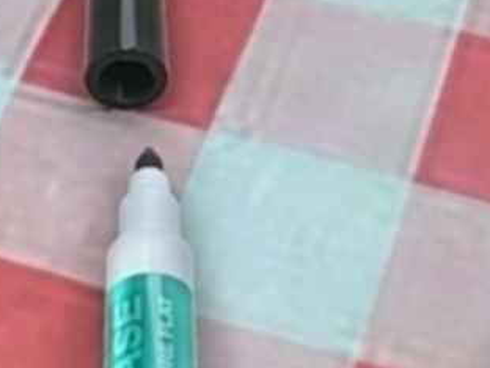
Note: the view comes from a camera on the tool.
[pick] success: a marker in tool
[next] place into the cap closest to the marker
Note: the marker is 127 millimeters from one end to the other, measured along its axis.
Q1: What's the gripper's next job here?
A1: Tilt the marker's rear end 7° further from the camera, pivoting on its leading end. Move the marker 4.1 mm to the left and 2.3 mm further from the camera. Then guide it straight in.
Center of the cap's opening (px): x=126, y=81
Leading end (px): x=148, y=149
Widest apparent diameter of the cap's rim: 57 px
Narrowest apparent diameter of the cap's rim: 41 px
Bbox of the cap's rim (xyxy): [97, 60, 154, 101]
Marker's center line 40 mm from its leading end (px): x=149, y=319
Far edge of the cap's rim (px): x=126, y=101
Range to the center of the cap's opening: 22.8 cm
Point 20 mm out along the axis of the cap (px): x=126, y=164
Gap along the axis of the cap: 18.4 mm
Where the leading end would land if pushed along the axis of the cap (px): x=147, y=72
